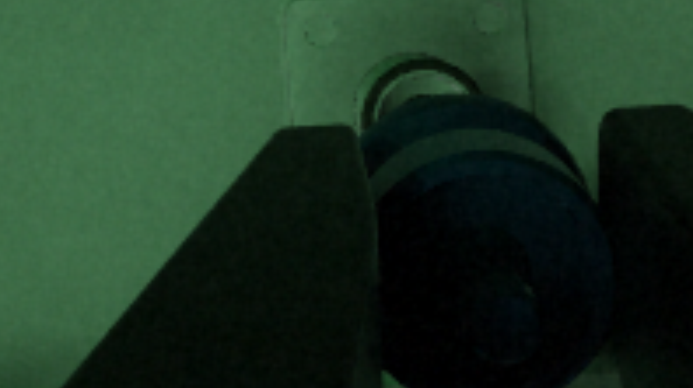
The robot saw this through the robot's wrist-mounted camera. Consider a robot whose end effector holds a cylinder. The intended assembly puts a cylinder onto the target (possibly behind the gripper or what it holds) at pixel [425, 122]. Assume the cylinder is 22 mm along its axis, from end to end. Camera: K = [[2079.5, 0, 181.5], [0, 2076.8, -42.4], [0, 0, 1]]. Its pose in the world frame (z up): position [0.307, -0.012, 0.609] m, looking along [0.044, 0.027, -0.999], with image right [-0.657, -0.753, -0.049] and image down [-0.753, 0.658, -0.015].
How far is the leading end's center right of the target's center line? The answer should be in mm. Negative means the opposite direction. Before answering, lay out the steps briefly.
Leading end at (455, 215), target at (425, 122)
Gap along the axis ≈ 18.2 mm
Pushed straight on, it lands at (433, 185)
Its miss has a component of 7.6 px right
Scale that way ≈ 15.28 px/mm
Offset = 7.6 / 15.28 = 0.5 mm
Answer: 0.5
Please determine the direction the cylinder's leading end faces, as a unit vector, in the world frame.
[0.10, -0.06, -0.99]
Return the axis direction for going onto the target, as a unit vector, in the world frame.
[0.00, 0.00, -1.00]
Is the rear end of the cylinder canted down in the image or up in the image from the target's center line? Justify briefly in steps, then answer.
Leading end at (455, 215)
20 mm back along its center line: (498, 312)
If it were straight, that would be at (490, 261)
The difference has a component of 50.9 px down in the image
At about 21.13 px/mm, that's 50.9 / 21.13 = 2.4 mm
Its rear end leans asin(2.4 / 20) = 7° that way, so its leading end points up in the image
Answer: down
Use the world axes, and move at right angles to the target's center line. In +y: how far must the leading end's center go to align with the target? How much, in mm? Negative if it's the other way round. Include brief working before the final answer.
Move right ≈ -0.5 mm, along [-0.66, -0.75, 0.00]
Move down in the image ≈ -4.2 mm, along [-0.75, 0.66, 0.00]
y: -0.5 × -0.75 + -4.2 × 0.66 = -2.4 mm
Answer: -2.4
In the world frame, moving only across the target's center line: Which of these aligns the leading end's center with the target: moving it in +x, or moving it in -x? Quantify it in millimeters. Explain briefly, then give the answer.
Move right ≈ -0.5 mm, along [-0.66, -0.75, 0.00]
Move down in the image ≈ -4.2 mm, along [-0.75, 0.66, 0.00]
x: -0.5 × -0.66 + -4.2 × -0.75 = 3.5 mm
Answer: 3.5 mm +x
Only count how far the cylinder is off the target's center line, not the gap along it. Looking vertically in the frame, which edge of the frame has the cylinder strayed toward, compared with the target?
The bottom edge
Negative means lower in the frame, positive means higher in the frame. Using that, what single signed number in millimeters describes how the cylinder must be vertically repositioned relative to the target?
+4.2 mm
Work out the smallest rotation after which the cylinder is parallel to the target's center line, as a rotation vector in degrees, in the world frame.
[4, 6, 0]
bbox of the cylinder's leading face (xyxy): [326, 90, 585, 339]
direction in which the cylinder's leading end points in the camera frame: [0.03, -0.11, 0.99]
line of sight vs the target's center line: 5 degrees
